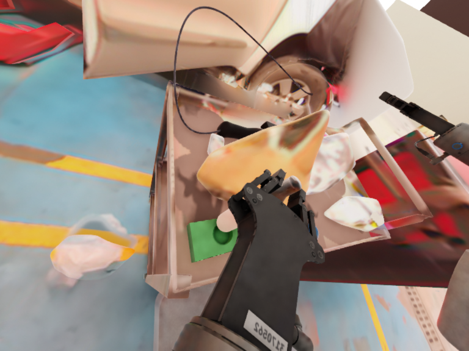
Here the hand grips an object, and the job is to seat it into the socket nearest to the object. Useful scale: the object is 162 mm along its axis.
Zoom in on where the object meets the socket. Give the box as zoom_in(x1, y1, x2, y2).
zoom_in(170, 170, 270, 270)
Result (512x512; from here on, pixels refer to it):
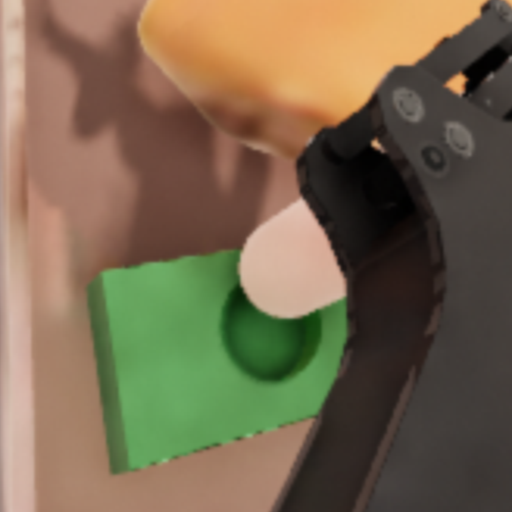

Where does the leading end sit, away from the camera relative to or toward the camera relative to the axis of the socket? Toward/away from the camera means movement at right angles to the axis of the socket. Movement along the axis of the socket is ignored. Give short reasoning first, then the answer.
Leading end at [281, 270], socket at [272, 324]
Gap along the axis ≈ 1.3 mm
Pushed straight in, it lands at [280, 271]
Its miss has a component of 29.9 px away from the camera
Scale that way ≈ 2.66 px/mm
Offset = 29.9 / 2.66 = 11.2 mm
Answer: Away
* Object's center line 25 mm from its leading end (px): [318, 250]
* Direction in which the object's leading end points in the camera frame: [-0.52, 0.47, 0.71]
